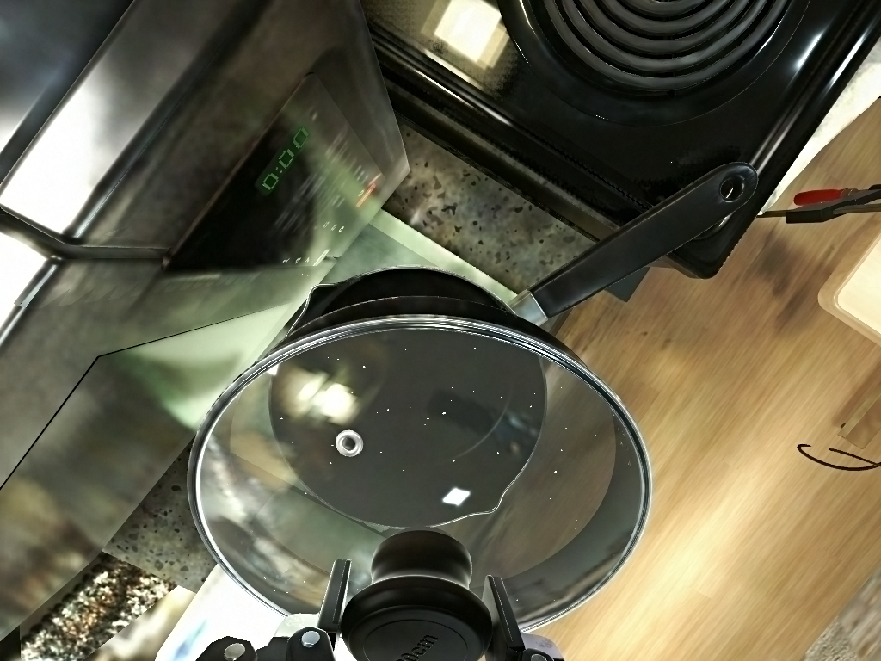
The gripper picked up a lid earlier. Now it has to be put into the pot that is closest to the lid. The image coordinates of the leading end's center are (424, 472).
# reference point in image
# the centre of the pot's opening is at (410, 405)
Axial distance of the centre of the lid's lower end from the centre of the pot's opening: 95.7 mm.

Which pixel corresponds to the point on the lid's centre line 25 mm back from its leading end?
(423, 512)
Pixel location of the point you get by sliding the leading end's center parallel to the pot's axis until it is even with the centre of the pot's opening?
(426, 406)
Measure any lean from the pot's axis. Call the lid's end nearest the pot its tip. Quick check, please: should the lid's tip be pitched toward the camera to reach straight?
No
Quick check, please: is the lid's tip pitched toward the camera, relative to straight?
Yes
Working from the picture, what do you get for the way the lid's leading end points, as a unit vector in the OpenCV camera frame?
[0.00, -0.44, 0.90]
